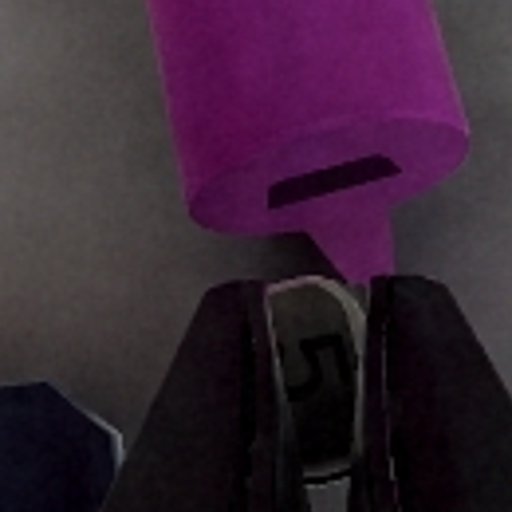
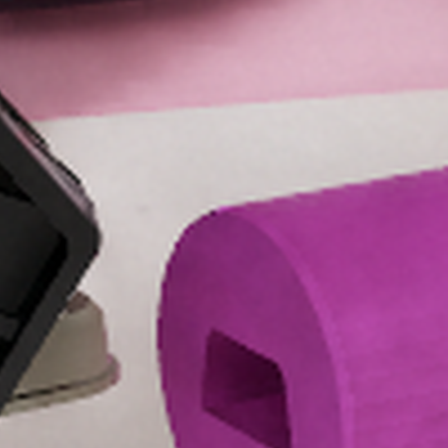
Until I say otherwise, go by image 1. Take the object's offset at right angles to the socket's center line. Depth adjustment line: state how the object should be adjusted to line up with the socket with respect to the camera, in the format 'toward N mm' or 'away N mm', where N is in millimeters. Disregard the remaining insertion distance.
away 3.5 mm

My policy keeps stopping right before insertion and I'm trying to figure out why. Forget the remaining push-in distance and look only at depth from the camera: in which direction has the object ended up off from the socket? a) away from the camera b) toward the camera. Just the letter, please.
b

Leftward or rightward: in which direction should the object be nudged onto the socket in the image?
Rightward
